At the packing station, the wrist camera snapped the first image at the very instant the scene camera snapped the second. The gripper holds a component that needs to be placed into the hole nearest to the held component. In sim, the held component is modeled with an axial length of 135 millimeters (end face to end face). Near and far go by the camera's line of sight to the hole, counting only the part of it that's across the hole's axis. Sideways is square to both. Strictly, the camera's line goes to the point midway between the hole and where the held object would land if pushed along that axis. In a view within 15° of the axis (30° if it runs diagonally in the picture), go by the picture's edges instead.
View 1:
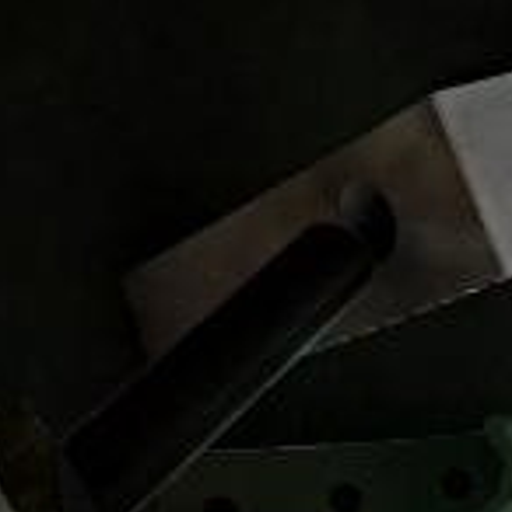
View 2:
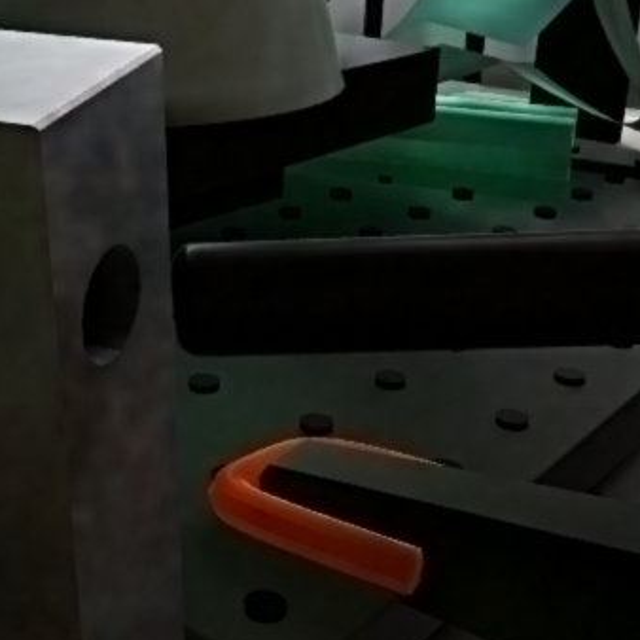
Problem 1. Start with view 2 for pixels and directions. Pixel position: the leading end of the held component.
(172, 300)
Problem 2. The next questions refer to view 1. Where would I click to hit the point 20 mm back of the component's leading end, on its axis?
(247, 342)
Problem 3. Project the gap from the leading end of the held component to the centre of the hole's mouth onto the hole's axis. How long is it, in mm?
5.1 mm
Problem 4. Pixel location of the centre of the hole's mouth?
(367, 223)
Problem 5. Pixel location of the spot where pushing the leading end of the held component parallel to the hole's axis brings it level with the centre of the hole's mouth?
(374, 240)
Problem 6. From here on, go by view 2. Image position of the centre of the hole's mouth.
(112, 304)
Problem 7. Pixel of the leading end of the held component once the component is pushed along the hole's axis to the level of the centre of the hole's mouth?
(123, 292)
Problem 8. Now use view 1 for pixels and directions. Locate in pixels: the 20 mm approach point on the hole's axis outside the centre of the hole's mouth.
(241, 261)
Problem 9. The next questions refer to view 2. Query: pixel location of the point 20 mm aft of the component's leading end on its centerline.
(389, 293)
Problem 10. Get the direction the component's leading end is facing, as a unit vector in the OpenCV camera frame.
[-1.00, 0.04, 0.05]
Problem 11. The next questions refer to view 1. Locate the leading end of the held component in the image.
(344, 250)
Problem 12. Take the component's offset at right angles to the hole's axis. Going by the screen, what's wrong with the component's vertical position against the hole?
It's low
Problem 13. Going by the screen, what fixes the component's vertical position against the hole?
Bring it higher
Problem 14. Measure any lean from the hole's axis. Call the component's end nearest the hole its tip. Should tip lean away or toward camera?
toward
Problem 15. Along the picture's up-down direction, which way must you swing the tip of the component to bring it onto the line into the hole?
Downward
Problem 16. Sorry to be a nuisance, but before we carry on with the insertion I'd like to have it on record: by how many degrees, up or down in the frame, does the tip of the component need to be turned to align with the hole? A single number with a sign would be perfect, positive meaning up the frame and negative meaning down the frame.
-20.6°
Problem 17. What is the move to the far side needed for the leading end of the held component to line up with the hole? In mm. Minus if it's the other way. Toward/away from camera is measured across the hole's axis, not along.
0.3
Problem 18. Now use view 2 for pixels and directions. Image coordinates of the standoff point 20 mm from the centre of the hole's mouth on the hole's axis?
(318, 341)
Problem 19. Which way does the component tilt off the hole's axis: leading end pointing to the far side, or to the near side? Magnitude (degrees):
17.4 deg to the near side
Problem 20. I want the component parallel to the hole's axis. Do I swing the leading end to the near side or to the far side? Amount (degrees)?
17.4 deg to the far side
